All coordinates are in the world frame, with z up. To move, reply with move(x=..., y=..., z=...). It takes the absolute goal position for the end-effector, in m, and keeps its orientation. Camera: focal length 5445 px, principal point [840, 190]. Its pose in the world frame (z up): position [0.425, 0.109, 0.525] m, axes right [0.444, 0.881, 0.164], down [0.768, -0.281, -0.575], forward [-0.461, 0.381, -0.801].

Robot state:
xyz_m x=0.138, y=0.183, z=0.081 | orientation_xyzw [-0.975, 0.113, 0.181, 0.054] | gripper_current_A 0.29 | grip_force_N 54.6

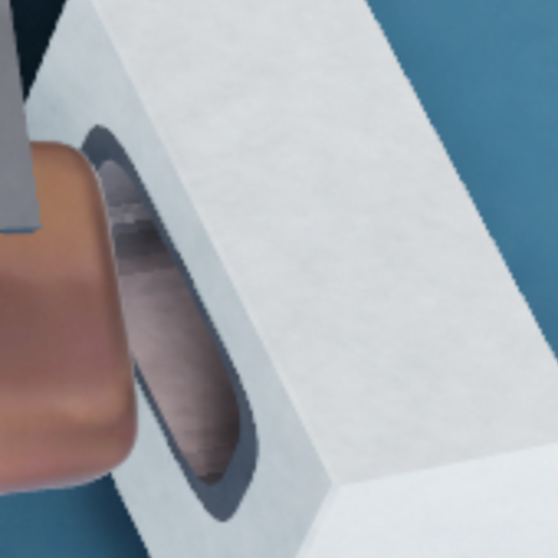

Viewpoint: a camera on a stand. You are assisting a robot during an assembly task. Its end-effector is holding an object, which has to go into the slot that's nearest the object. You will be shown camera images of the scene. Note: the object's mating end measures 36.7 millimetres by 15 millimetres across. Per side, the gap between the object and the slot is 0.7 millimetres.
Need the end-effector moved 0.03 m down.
move(x=0.138, y=0.183, z=0.051)
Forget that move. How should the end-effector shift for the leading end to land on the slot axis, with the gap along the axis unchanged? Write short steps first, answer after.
Now at x=0.138, y=0.183, z=0.081
Move by x=-0.004, y=-0.002, z=-0.010
x: 0.138 - 0.004 = 0.134
y: 0.183 - 0.002 = 0.181
z: 0.081 - 0.010 = 0.071
So: move(x=0.134, y=0.181, z=0.071)
